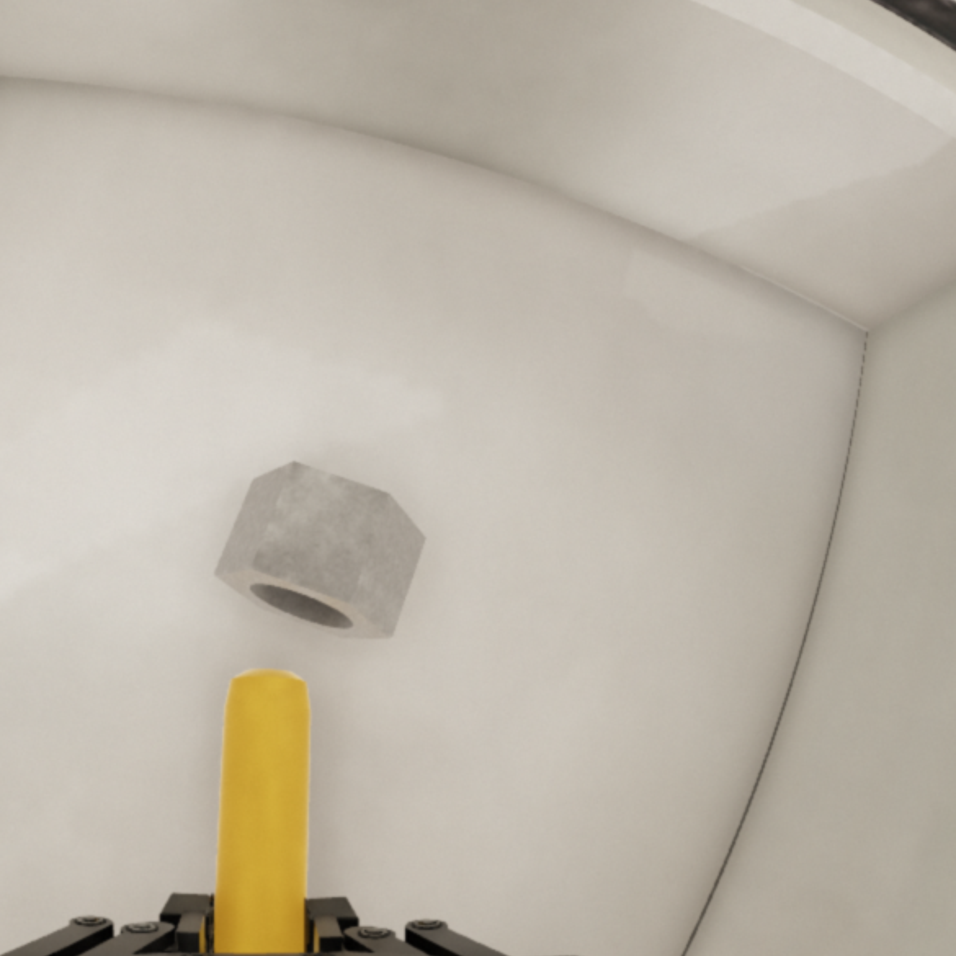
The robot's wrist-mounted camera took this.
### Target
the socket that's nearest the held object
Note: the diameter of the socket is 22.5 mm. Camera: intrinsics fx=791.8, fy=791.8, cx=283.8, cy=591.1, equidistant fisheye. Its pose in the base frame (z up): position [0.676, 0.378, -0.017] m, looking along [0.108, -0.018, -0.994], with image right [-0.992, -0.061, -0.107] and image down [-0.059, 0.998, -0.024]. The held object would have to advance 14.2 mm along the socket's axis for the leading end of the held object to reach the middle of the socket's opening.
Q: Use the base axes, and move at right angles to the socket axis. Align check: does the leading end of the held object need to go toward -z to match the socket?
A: No
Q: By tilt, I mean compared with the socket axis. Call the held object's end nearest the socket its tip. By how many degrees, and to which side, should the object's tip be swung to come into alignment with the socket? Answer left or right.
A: 18.6 degrees, right
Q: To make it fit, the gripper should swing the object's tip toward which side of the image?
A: Right
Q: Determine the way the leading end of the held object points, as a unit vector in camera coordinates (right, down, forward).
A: [0.03, -0.97, 0.24]
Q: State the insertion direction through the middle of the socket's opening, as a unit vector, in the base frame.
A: [-0.27, -0.93, -0.24]
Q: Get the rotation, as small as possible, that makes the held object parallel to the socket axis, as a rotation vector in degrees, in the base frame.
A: [2, 4, -18]
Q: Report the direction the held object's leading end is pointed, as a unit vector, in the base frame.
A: [0.05, -0.97, -0.22]
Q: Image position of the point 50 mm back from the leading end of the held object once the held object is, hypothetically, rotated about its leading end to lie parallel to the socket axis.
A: (182, 895)
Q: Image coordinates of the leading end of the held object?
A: (268, 672)
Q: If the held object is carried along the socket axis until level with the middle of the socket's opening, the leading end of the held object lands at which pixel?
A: (292, 609)
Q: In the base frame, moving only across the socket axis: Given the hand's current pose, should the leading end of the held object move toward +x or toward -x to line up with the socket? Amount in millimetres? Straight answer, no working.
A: -x, 2.2 mm
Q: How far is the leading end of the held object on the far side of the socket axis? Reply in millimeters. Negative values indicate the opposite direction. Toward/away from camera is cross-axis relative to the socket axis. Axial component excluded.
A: 5.8
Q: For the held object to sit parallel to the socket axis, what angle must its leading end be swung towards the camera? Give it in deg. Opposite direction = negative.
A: 1.3
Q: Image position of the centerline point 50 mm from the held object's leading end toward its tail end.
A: (260, 911)
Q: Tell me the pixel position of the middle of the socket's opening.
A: (301, 606)
